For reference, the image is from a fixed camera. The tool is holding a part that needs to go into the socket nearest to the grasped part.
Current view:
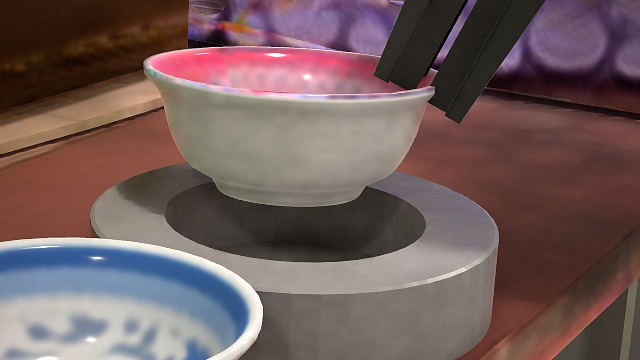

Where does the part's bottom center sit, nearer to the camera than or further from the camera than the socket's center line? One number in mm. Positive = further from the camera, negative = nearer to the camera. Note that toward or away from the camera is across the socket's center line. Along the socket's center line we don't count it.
+14.5
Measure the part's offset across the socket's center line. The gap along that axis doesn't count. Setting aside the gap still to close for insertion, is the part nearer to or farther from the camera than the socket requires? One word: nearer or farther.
farther
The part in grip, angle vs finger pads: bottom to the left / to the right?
Right
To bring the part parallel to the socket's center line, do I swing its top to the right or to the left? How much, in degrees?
0 degrees
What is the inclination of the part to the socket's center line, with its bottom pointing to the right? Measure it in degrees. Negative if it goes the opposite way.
0
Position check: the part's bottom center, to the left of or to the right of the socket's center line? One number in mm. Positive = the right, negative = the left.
-2.3
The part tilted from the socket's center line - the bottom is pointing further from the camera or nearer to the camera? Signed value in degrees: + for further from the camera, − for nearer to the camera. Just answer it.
-5
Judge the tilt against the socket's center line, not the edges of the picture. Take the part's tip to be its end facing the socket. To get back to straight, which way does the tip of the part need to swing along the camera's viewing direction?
Away from the camera
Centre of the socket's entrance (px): (295, 215)
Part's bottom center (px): (288, 189)
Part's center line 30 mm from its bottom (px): (294, 87)
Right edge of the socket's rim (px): (426, 222)
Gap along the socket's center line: 2.8 mm
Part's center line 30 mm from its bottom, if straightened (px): (293, 89)
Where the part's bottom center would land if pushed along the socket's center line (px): (288, 198)
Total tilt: 5 degrees
